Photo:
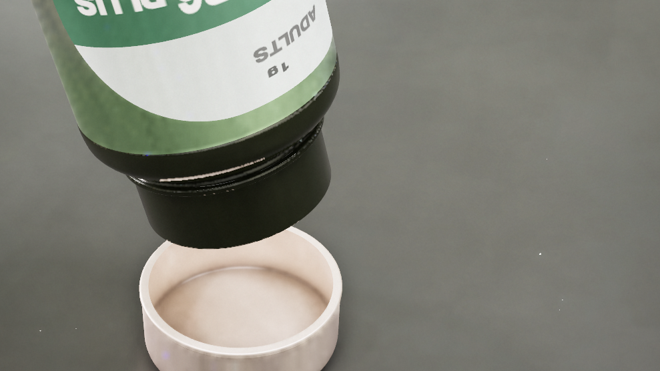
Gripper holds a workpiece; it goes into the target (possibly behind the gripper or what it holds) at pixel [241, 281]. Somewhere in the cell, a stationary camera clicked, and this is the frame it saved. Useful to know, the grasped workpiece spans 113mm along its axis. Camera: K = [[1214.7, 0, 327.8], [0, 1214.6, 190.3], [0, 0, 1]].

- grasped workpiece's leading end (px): (239, 190)
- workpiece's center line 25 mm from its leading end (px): (214, 107)
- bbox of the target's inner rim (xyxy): [148, 221, 333, 348]
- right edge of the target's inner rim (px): (333, 280)
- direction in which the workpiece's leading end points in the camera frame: [0.20, 0.80, 0.56]
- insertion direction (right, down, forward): [-0.04, 0.78, 0.62]
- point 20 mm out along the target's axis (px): (240, 223)
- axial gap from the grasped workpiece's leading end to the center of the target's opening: 27.9 mm
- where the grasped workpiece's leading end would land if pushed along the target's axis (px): (240, 272)
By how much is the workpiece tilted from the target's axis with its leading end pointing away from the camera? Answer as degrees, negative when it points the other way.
-5
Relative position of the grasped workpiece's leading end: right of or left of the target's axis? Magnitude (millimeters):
0.3 mm left
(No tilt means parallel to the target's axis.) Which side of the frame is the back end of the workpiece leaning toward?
Left
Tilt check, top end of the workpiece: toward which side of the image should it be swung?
Right
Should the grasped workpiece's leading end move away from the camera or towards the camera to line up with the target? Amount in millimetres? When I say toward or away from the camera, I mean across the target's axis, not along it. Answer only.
3.7 mm towards
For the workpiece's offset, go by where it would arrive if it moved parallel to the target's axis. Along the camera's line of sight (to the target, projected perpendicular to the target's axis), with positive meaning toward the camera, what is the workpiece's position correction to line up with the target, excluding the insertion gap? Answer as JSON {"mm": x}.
{"mm": 3.7}
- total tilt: 14°
